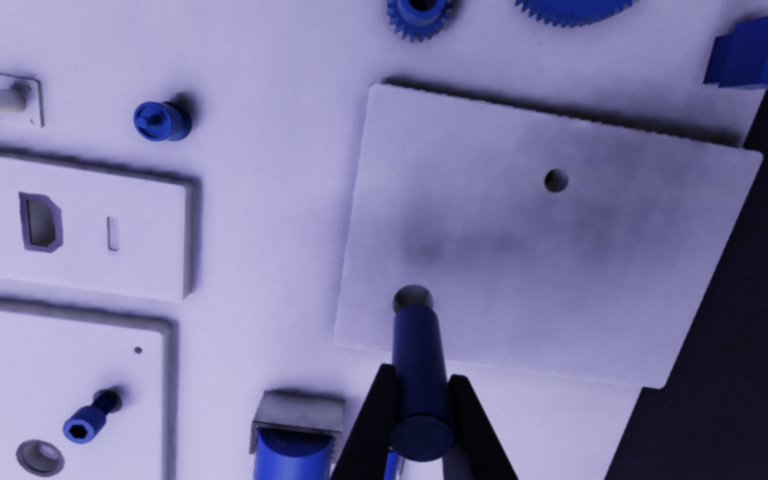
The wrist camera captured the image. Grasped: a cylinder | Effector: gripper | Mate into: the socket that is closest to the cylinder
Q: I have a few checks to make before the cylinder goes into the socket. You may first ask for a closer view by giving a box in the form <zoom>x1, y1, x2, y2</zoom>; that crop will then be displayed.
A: <zoom>290, 190, 580, 480</zoom>
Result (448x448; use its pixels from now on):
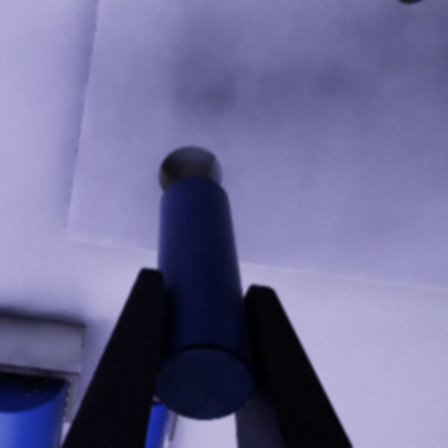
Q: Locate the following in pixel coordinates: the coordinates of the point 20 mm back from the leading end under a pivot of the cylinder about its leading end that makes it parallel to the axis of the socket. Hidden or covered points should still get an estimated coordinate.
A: [204, 254]
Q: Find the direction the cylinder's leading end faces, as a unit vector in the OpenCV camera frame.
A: [0.04, -0.37, 0.93]
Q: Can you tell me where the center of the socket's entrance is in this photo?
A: [190, 175]
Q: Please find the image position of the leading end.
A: [194, 205]
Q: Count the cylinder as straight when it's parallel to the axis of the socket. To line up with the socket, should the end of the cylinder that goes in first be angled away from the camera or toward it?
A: away
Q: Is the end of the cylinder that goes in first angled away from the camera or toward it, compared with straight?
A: toward
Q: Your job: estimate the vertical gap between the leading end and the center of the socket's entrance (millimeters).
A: 22.6
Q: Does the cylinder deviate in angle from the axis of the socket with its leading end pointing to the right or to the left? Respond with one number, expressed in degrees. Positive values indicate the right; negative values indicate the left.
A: 4
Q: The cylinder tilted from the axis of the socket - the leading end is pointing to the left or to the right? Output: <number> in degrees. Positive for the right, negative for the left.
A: 4
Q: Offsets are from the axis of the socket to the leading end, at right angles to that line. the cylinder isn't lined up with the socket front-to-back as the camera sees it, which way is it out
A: forward, toward the camera
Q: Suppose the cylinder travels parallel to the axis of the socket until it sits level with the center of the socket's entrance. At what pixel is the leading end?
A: [186, 163]
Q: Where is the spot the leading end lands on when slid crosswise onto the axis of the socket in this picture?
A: [199, 218]
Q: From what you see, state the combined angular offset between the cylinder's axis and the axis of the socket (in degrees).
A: 6
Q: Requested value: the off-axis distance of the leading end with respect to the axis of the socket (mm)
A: 3.7
